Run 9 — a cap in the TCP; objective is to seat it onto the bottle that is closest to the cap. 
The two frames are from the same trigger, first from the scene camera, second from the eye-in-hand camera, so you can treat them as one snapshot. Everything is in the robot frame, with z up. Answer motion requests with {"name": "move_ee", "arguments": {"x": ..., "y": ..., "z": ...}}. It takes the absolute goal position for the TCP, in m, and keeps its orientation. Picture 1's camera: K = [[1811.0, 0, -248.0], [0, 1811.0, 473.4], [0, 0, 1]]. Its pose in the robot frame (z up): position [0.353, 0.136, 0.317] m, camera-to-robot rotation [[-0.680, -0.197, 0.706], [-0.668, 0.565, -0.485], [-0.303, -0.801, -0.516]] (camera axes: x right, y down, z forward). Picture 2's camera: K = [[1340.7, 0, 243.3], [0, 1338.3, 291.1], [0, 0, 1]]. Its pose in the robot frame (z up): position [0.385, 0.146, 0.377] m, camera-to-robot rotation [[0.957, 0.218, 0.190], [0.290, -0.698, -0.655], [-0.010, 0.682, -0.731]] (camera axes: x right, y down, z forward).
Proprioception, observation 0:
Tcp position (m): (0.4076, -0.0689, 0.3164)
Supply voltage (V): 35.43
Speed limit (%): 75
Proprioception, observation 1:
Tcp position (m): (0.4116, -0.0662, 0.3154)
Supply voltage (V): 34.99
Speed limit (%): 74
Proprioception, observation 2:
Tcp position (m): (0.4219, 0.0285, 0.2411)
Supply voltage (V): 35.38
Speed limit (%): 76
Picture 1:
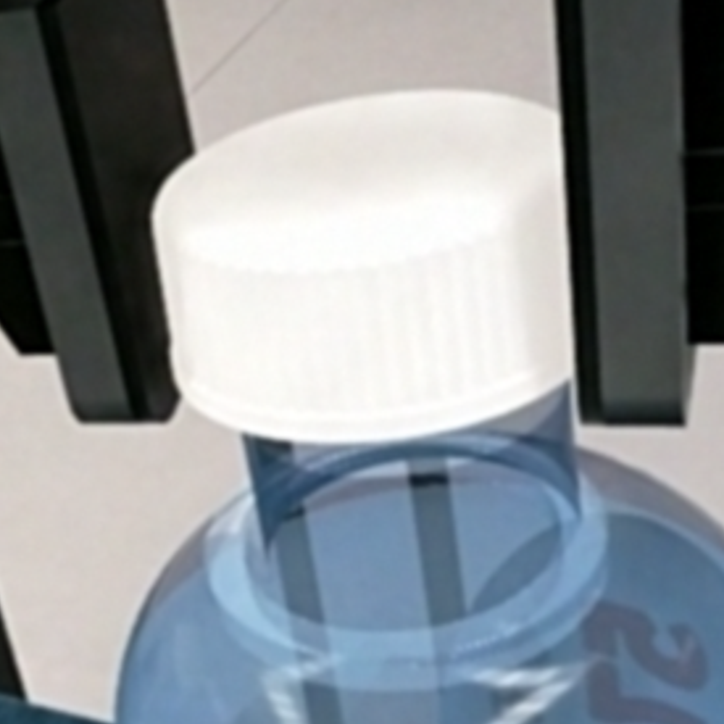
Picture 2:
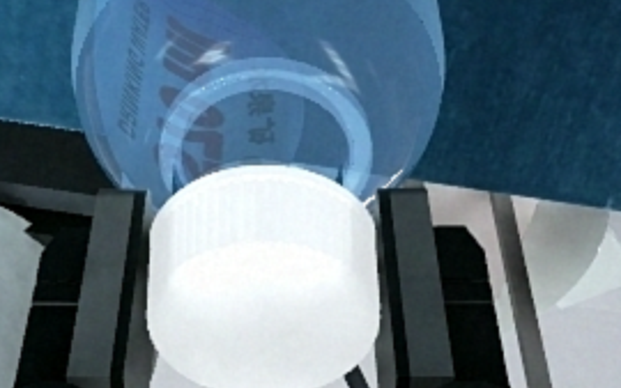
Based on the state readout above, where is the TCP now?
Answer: (0.4219, 0.0285, 0.2411)

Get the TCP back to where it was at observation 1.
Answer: {"name": "move_ee", "arguments": {"x": 0.4116, "y": -0.0662, "z": 0.3154}}
